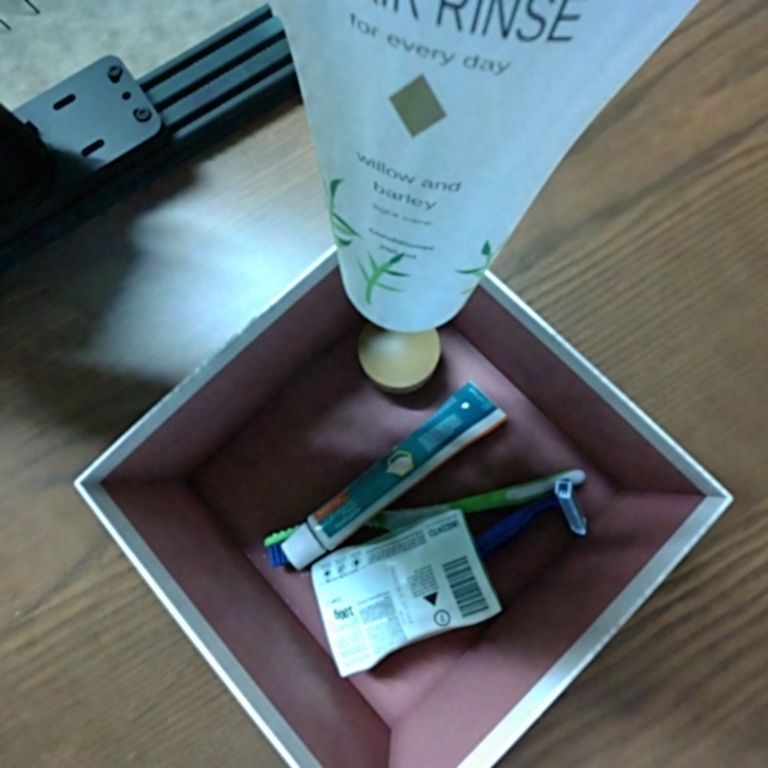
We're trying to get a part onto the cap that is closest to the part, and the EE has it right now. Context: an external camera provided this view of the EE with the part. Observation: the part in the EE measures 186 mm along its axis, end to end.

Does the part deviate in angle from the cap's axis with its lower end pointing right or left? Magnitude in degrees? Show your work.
Lower end at x=407, y=271
50 mm back along its center line: x=421, y=187
If it were straight, that would be at x=408, y=192
The difference has a component of 13.0 px right
At about 3.74 px/mm, that's 13.0 / 3.74 = 3.5 mm
Its back end leans asin(3.5 / 50) = 4° that way, so its lower end points left
Answer: left, 4 deg
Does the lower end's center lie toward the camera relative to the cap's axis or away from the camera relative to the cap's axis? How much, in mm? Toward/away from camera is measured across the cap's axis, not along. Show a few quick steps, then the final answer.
Lower end at x=407, y=271, cap at x=398, y=347
Gap along the axis ≈ 94.8 mm
Pushed straight on, it lands at x=407, y=340
Its miss has a component of 6.0 px away from the camera
Scale that way ≈ 1.68 px/mm
Offset = 6.0 / 1.68 = 3.6 mm
Answer: away, 3.6 mm
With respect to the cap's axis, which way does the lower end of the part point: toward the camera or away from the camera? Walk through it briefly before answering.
Lower end at x=407, y=271
50 mm back along its center line: x=421, y=187
If it were straight, that would be at x=408, y=192
The difference has a component of 4.8 px away from the camera
At about 3.38 px/mm, that's 4.8 / 3.38 = 1.4 mm
Its back end leans asin(1.4 / 50) = 2° that way, so its lower end points toward the camera
Answer: toward
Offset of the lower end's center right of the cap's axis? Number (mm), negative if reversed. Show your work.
Lower end at x=407, y=271, cap at x=398, y=347
Gap along the axis ≈ 94.8 mm
Pushed straight on, it lands at x=407, y=340
Its miss has a component of 8.5 px right
Scale that way ≈ 1.74 px/mm
Offset = 8.5 / 1.74 = 4.9 mm
Answer: 4.9
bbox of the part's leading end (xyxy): [342, 212, 472, 332]
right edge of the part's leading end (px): x=472, y=270
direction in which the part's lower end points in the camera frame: [-0.02, 0.21, 0.98]
